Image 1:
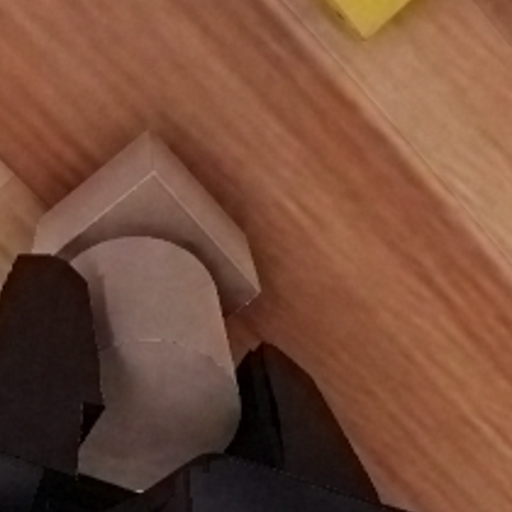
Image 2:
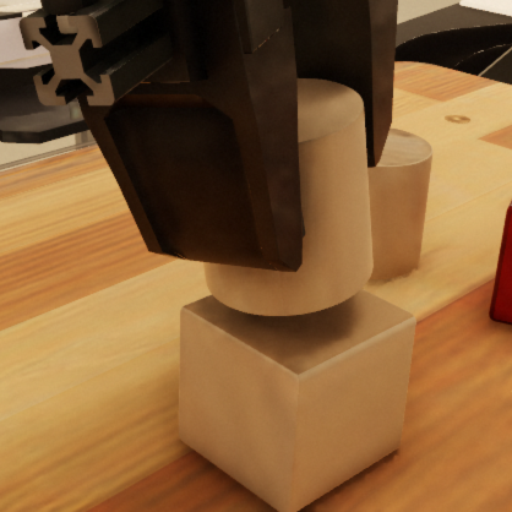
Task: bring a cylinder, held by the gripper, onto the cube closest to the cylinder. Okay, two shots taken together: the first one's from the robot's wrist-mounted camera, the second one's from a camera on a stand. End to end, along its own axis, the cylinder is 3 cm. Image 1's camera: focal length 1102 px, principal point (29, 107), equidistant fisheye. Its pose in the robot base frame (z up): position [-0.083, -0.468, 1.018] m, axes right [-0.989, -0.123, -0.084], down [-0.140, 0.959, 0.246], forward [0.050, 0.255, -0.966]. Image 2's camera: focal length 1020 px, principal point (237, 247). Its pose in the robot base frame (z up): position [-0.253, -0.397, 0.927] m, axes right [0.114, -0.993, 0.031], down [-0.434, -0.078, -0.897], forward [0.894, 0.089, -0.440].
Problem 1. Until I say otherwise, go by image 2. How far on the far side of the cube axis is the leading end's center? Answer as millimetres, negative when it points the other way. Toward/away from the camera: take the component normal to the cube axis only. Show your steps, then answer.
Image 2: leading end at (288, 270), cube at (298, 309)
Image 1: leading end at (133, 309), cube at (144, 284)
Let g be the gap along the axis, d the offset away from image 2's camera, and s the offset to the right in image 2
s ≈ -2.0 mm
In image 2 it looks 6.6 mm out along the axis: 0.87 g + 0.49 d = 6.6
In image 1 it looks -2.1 mm across the axis (right is positive): -0.99 d + 0.16 s = -2.1
Solving: g = 6.6 mm, d = 1.8 mm
Answer: +1.8
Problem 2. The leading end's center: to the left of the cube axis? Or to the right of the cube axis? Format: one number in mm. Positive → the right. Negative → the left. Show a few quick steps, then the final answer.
Leading end at (288, 270), cube at (298, 309)
Gap along the axis ≈ 6.5 mm
Pushed straight on, it lands at (286, 303)
Its miss has a component of 11.7 px to the left
Scale that way ≈ 5.73 px/mm
Offset = 11.7 / 5.73 = 2.0 mm
Answer: -2.0
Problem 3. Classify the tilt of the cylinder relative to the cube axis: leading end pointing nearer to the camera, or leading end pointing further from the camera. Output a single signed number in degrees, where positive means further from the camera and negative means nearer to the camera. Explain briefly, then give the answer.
Leading end at (288, 270)
10 mm back along its center line: (283, 219)
If it were straight, that would be at (292, 217)
The difference has a component of 1.7 px nearer to the camera
At about 2.45 px/mm, that's 1.7 / 2.45 = 0.7 mm
Its tail end leans asin(0.7 / 10) = 4° that way, so its leading end points further from the camera
Answer: +4
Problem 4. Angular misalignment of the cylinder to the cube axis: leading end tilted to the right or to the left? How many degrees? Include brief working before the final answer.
Leading end at (288, 270)
10 mm back along its center line: (283, 219)
If it were straight, that would be at (292, 217)
The difference has a component of 8.4 px to the left
At about 5.95 px/mm, that's 8.4 / 5.95 = 1.4 mm
Its tail end leans asin(1.4 / 10) = 8° that way, so its leading end points to the right
Answer: right, 8°
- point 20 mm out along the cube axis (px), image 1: (146, 334)
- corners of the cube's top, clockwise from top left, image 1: (24, 274), (153, 169), (263, 293), (135, 389)
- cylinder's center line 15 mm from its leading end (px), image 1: (138, 361)
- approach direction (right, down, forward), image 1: [0.08, -0.25, 0.97]
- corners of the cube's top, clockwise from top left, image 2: (177, 304), (298, 255), (419, 314), (298, 376)
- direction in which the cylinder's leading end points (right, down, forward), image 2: [0.12, 0.87, 0.49]
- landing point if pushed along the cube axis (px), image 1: (133, 294)
